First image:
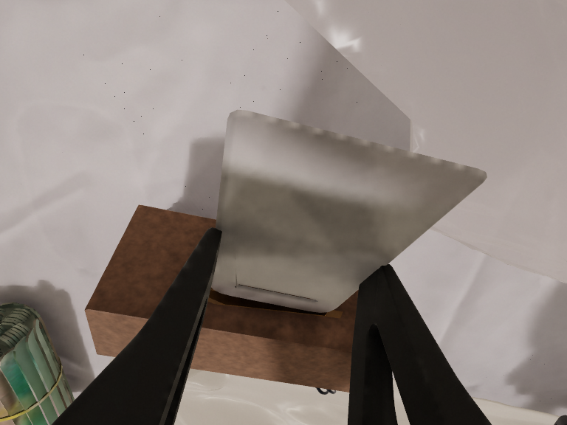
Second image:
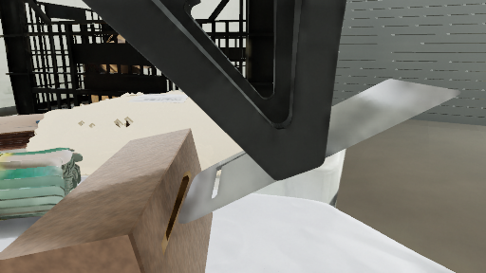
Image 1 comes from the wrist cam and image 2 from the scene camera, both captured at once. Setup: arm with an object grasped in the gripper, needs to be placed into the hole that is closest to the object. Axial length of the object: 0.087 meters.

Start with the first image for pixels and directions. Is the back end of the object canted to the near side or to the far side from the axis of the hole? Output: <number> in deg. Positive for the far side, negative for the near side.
-15
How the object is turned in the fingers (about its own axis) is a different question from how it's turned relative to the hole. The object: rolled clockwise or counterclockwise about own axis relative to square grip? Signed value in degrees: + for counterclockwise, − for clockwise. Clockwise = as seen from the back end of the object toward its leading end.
-1
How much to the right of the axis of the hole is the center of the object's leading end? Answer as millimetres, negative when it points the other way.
+1.5
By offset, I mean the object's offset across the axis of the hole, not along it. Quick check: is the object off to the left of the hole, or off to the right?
It's off to the right.
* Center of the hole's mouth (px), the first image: (264, 305)
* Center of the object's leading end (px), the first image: (269, 303)
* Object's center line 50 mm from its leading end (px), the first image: (306, 243)
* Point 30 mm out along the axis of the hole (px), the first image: (282, 252)
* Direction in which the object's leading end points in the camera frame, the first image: [-0.21, 0.49, 0.84]
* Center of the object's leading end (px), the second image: (185, 196)
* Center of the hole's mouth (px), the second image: (178, 198)
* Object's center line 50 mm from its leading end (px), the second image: (315, 133)
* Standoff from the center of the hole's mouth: 2.7 mm
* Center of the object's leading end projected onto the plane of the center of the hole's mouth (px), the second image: (177, 198)
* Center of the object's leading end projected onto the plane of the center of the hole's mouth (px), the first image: (268, 307)
